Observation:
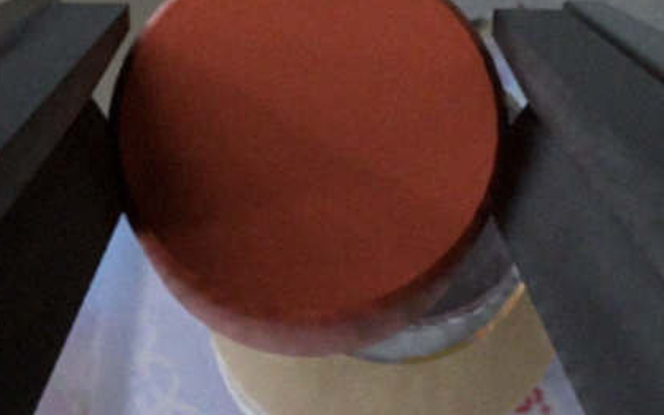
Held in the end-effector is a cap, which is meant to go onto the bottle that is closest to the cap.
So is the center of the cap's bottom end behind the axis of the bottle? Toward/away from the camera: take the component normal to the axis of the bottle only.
no
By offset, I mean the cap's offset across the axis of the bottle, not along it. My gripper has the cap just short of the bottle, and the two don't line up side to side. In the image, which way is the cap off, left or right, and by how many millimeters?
Left, 11.5 mm
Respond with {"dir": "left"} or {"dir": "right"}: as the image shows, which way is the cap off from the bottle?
{"dir": "left"}
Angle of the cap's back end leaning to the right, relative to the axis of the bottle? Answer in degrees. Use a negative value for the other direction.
0
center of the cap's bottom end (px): (307, 184)
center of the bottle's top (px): (405, 190)
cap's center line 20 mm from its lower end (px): (306, 124)
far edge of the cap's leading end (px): (328, 21)
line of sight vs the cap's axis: 17°
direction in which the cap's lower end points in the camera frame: [0.03, 0.20, 0.98]
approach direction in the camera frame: [0.04, 0.19, 0.98]
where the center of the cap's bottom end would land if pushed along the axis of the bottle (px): (307, 205)
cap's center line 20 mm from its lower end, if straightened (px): (305, 125)
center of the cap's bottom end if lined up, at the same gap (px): (410, 168)
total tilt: 0°
